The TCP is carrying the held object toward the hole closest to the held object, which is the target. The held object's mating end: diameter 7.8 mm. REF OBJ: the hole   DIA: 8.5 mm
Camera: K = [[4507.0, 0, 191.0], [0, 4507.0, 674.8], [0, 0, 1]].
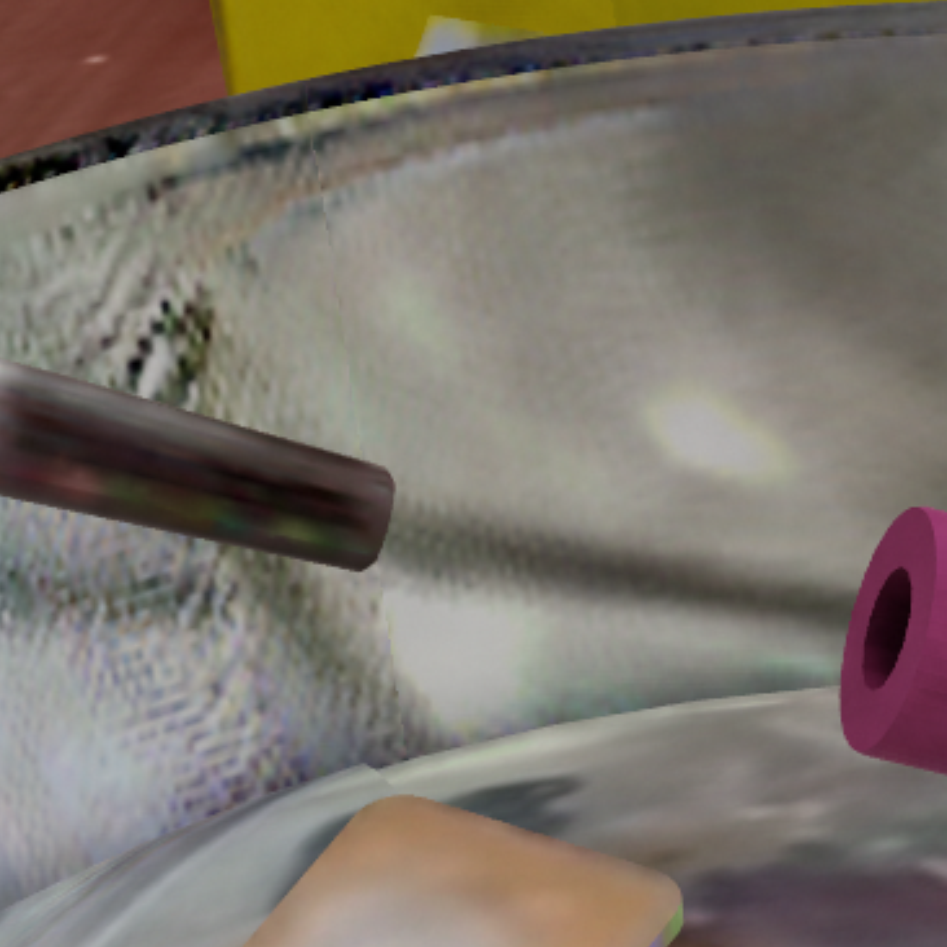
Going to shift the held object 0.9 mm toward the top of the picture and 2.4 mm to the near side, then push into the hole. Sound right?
Not yet. Tilt the held object's rear end 3° to the near side, pivoting on its leading end. Then make that move, and guide it straight in.
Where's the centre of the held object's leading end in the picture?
(382, 522)
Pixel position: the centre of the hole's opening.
(886, 629)
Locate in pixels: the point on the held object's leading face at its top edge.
(396, 468)
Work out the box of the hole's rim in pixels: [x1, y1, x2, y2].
[862, 568, 911, 690]
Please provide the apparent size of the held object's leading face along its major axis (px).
107 px
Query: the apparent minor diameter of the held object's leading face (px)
16 px
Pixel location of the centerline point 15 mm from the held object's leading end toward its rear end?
(162, 467)
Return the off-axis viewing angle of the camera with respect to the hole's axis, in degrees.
72°
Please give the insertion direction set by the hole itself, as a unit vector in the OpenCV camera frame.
[0.96, 0.22, 0.16]
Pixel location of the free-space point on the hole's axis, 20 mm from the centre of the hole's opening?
(602, 560)
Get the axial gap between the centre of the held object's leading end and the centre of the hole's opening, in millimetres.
34.4 mm
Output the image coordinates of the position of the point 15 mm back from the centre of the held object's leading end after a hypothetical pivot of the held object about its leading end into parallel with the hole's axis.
(163, 469)
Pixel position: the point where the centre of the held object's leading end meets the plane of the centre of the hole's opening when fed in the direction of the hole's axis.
(872, 640)
